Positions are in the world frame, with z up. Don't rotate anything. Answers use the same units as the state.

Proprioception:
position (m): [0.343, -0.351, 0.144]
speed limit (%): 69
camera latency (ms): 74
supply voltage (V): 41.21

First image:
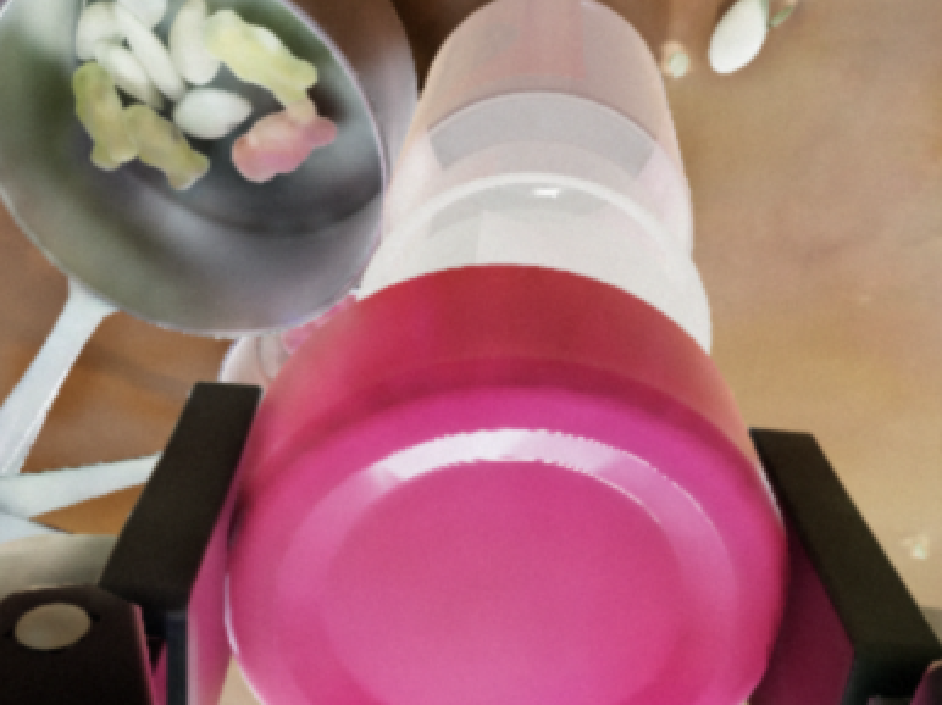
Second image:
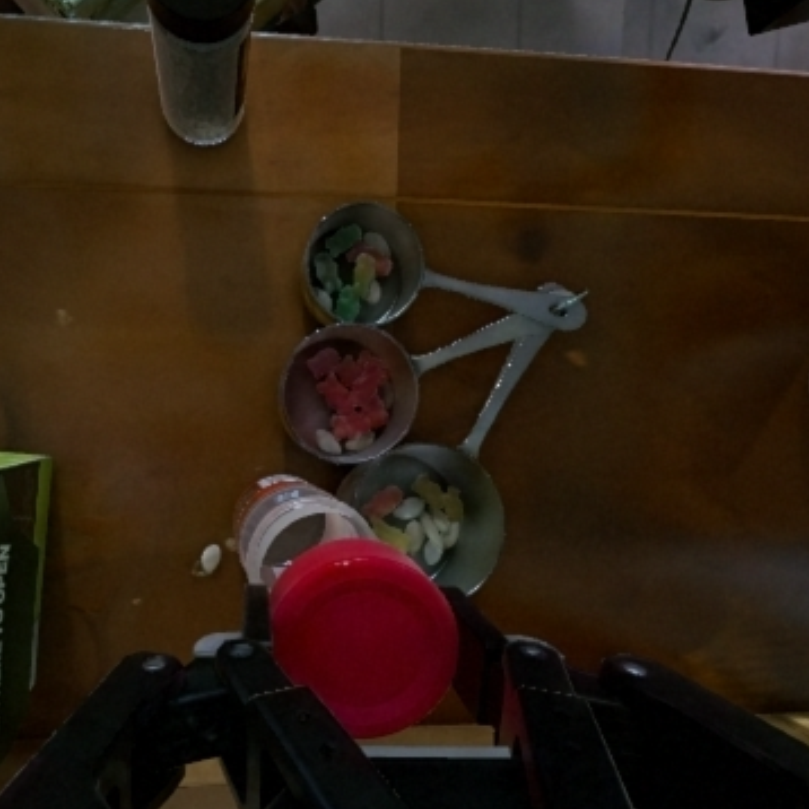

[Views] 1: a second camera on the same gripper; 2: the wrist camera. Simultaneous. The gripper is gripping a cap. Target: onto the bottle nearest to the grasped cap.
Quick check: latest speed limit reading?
69%
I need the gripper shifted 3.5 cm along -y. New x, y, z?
[0.343, -0.386, 0.144]
